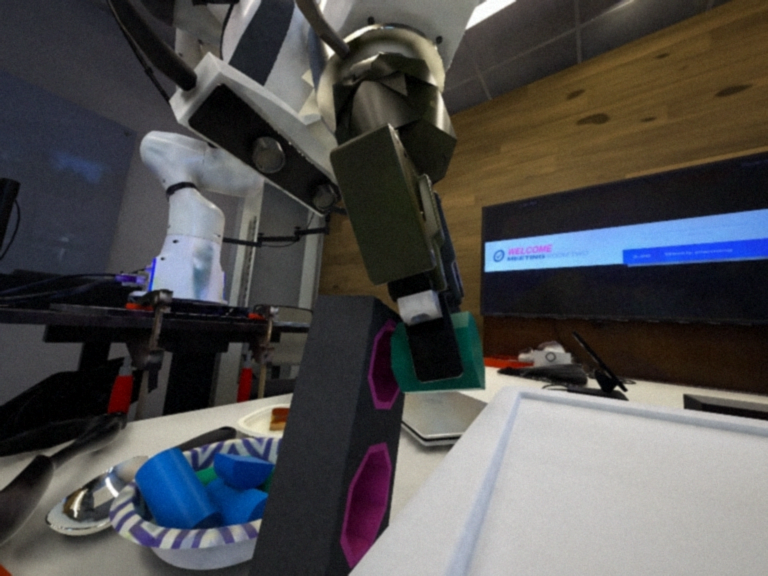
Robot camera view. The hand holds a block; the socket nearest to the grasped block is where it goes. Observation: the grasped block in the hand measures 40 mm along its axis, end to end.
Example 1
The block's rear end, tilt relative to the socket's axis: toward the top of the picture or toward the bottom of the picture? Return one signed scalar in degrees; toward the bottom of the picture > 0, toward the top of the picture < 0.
-11.4

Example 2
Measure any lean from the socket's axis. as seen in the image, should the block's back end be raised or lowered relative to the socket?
it should be lowered.

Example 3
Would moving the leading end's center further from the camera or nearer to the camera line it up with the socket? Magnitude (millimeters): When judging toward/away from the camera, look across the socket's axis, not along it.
Nearer, 1.6 mm
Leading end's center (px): x=404, y=357
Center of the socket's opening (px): x=390, y=363
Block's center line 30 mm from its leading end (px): x=458, y=352
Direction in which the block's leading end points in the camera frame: [-0.90, 0.20, 0.40]
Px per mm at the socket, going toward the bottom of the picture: 1.8
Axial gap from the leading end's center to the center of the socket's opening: 7.8 mm
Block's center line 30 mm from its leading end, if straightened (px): x=458, y=364
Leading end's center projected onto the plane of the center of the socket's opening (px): x=392, y=356
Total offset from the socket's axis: 4.4 mm
